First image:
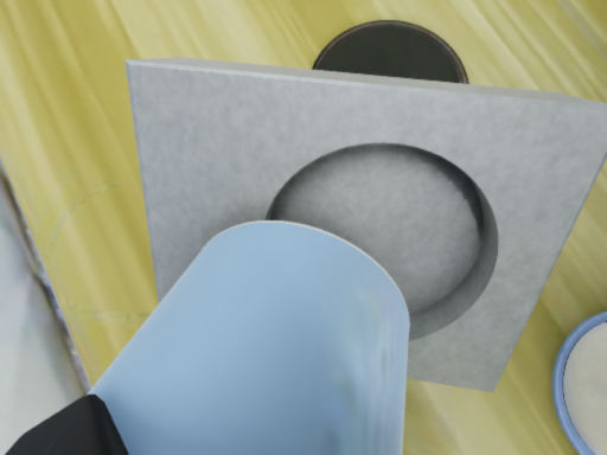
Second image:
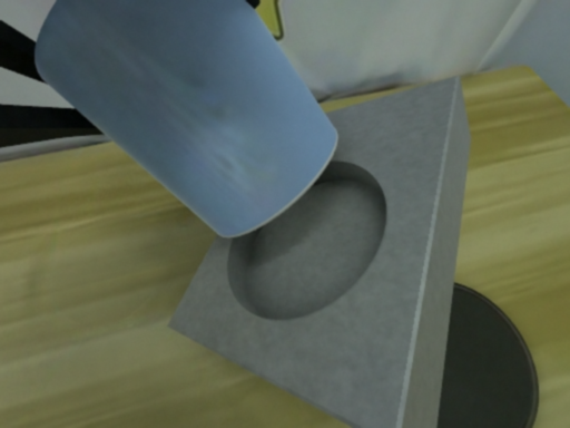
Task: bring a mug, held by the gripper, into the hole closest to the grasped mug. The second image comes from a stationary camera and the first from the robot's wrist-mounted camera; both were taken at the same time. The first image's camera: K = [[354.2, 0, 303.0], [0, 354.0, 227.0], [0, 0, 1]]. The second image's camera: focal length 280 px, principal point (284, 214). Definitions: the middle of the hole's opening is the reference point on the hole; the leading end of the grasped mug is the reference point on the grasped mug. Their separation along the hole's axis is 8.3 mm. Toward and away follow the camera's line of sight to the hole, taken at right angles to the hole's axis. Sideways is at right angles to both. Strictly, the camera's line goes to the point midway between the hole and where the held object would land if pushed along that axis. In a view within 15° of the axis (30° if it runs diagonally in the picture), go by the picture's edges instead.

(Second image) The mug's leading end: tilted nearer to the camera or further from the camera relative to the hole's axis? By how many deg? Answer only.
nearer, 12 degrees

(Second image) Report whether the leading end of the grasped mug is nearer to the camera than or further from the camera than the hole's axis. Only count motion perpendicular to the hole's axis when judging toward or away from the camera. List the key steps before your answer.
The second image: leading end at (272, 178), hole at (295, 228)
The first image: leading end at (295, 310), hole at (373, 258)
Let g be the gap along the axis, d the offset away from the second image's camera, and s the offset to the right in the second image
s ≈ 8.4 mm
In the second image it looks 27.6 mm out along the axis: 0.74 g + 0.67 d - 0.03 s = 27.6
In the first image it looks -29.7 mm across the axis (right is positive): -0.74 d - 0.67 s = -29.7
Solving: g = 8.2 mm, d = 32.5 mm
=> further
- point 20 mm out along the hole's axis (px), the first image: (376, 292)
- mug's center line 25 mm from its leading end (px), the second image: (240, 142)
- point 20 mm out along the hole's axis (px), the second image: (270, 203)
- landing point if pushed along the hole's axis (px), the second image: (281, 188)
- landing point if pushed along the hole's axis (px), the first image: (298, 296)

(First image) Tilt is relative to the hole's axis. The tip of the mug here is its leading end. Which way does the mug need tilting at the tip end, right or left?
Left

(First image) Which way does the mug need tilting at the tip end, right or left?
Left
